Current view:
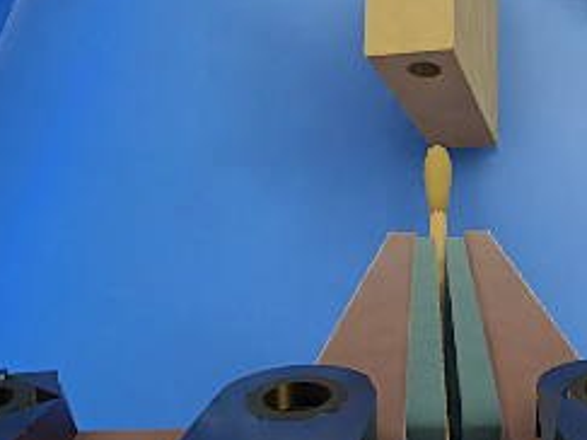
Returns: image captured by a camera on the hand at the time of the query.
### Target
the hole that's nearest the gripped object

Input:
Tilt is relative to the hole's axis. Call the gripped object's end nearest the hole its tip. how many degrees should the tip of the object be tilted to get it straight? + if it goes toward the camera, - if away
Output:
+11.2°
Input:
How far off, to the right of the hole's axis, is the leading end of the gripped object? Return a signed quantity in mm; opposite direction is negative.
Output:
2.5
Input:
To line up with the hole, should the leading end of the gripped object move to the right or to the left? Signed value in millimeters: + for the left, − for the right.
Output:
2.5
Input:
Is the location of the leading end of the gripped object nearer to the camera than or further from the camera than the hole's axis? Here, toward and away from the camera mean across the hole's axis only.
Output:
Further
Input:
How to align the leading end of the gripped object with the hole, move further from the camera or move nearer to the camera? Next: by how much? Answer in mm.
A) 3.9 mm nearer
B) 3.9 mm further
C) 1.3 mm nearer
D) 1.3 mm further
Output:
A
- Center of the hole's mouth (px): x=424, y=69
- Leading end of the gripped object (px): x=437, y=147
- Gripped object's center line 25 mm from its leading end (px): x=439, y=278
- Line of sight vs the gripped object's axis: 58.6°
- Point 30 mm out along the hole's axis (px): x=421, y=236
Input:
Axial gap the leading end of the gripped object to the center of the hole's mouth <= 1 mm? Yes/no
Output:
No
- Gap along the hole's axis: 12.7 mm
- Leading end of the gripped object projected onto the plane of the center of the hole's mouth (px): x=438, y=80
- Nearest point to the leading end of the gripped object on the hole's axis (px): x=423, y=138
